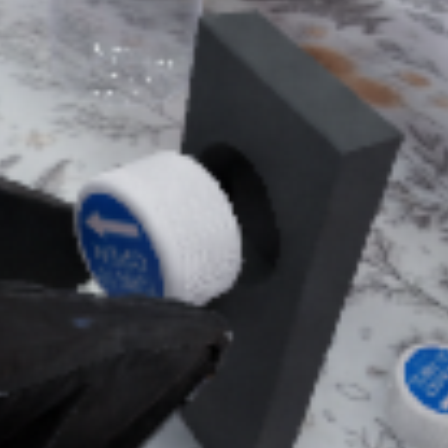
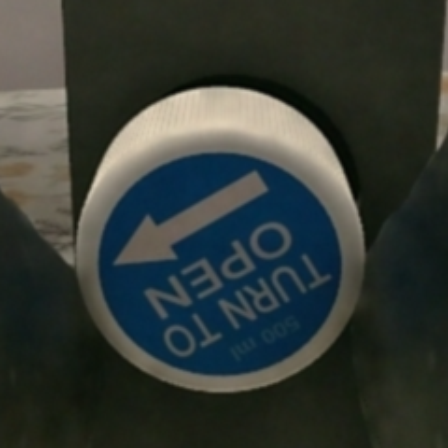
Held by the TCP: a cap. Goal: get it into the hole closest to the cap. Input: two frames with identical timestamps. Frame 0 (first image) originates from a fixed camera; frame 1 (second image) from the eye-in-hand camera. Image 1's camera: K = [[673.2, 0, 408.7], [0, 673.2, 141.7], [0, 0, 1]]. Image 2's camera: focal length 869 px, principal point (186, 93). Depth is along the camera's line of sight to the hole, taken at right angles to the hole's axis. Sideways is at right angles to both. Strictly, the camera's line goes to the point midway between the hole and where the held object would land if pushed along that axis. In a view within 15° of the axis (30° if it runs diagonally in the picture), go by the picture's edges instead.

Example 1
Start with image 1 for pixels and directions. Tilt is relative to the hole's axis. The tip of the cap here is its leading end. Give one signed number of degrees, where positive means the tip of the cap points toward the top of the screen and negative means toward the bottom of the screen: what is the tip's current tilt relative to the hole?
7
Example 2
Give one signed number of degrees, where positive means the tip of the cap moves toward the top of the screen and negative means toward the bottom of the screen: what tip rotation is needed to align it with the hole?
-7
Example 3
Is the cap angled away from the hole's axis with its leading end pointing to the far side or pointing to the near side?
far side
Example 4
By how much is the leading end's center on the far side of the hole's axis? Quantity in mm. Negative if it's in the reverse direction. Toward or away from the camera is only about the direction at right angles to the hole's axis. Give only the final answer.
-1
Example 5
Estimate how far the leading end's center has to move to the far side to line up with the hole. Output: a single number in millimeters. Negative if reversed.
1
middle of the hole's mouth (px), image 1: (233, 215)
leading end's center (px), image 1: (189, 223)
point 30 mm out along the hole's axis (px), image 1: (87, 264)
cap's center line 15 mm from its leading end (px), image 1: (122, 255)
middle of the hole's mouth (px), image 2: (236, 192)
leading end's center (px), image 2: (220, 209)
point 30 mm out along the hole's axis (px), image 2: (187, 306)
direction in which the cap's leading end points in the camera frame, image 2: [0.04, -0.25, 0.97]
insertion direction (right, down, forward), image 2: [0.21, -0.26, 0.94]
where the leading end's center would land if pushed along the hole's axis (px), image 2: (233, 179)
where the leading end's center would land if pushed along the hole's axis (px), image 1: (233, 208)
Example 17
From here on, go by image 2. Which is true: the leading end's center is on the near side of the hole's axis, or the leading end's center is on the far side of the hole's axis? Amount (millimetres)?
near side, 2 mm
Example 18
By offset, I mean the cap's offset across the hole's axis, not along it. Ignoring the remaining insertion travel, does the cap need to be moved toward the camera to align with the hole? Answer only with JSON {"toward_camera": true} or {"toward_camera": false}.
{"toward_camera": false}
